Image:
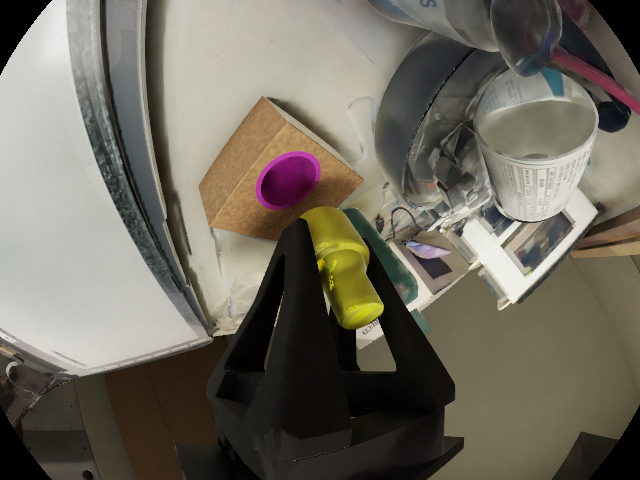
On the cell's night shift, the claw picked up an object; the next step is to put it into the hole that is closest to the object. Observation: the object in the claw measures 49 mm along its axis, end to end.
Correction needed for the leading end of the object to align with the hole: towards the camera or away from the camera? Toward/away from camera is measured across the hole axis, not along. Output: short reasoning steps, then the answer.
Leading end at [319, 232], hole at [289, 182]
Gap along the axis ≈ 25.8 mm
Pushed straight in, it lands at [295, 196]
Its miss has a component of 15.6 px away from the camera
Scale that way ≈ 1.33 px/mm
Offset = 15.6 / 1.33 = 11.7 mm
So: Towards
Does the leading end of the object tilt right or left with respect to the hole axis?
Right
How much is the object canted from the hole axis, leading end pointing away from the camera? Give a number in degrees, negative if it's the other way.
21
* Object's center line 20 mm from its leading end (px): [333, 261]
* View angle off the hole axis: 46°
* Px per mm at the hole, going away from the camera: 1.4
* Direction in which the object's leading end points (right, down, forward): [-0.29, -0.59, 0.76]
